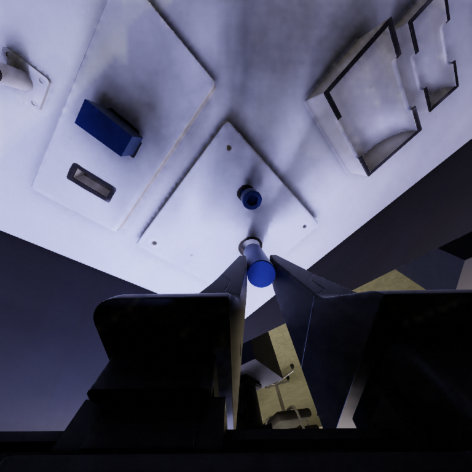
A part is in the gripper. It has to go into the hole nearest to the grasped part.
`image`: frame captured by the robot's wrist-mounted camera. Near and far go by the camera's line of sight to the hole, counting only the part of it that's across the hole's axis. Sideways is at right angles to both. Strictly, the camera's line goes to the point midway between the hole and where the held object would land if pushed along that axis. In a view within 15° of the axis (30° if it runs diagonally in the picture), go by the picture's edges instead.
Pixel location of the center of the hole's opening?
[250, 247]

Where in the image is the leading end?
[252, 252]

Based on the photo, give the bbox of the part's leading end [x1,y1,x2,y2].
[243, 243, 262, 261]

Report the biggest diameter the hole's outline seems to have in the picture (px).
19 px

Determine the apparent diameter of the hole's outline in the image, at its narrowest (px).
15 px

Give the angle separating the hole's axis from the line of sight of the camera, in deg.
37°

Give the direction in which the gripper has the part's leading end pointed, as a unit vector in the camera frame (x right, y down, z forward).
[0.01, -0.14, 0.99]

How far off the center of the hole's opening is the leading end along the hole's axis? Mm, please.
8 mm

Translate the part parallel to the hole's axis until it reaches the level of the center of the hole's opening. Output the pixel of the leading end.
[250, 247]

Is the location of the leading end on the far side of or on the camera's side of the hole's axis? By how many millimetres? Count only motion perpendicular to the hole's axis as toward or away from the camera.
0 mm

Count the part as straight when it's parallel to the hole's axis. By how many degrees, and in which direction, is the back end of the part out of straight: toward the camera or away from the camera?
24°, toward the camera

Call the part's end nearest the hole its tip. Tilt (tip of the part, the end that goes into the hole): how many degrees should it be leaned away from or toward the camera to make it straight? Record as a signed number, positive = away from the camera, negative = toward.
-24°

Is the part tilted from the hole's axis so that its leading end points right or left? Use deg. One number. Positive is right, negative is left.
0

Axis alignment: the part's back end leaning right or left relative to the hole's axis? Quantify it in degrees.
0°
